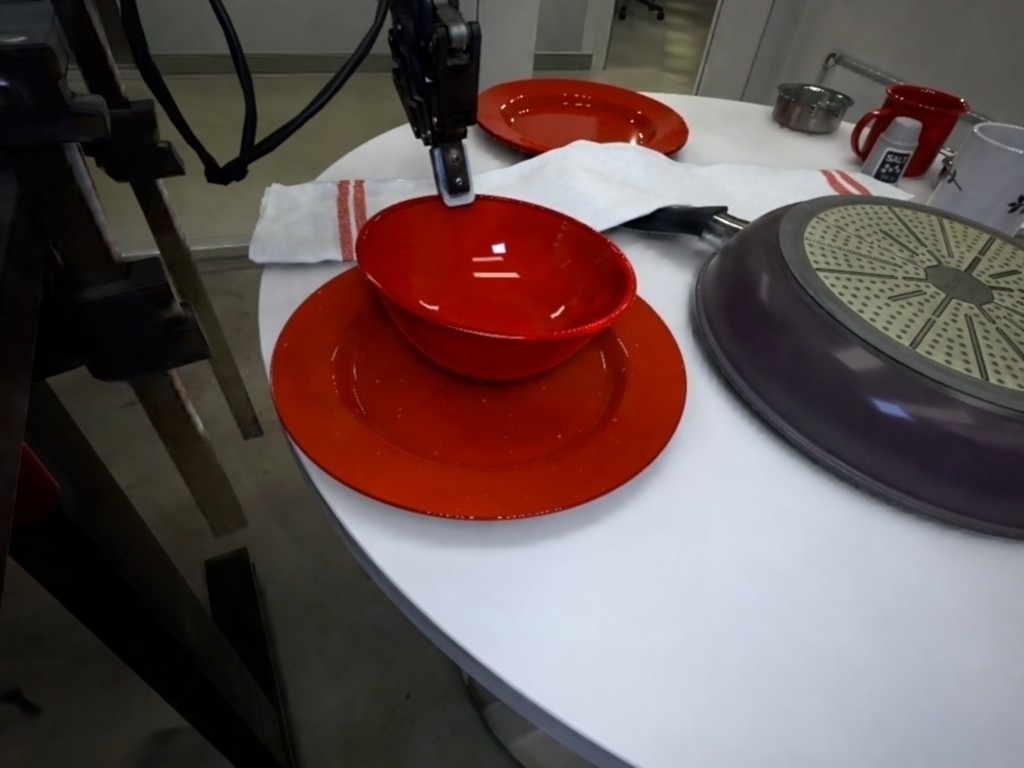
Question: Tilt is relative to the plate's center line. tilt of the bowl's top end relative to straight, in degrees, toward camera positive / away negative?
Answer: -3°
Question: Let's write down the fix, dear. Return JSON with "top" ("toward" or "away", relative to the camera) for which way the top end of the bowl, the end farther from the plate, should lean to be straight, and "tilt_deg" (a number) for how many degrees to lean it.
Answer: {"top": "toward", "tilt_deg": 3}
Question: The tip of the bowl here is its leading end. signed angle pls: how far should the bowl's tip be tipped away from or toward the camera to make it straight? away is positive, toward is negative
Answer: +3°
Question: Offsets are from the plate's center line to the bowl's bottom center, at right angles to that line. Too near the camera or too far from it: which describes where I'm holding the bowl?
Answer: Too far from it.
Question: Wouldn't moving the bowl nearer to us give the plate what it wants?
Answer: Yes
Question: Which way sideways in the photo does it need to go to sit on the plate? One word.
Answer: left
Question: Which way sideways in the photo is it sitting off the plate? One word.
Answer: right
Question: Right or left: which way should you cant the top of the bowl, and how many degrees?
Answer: Left, 5 degrees
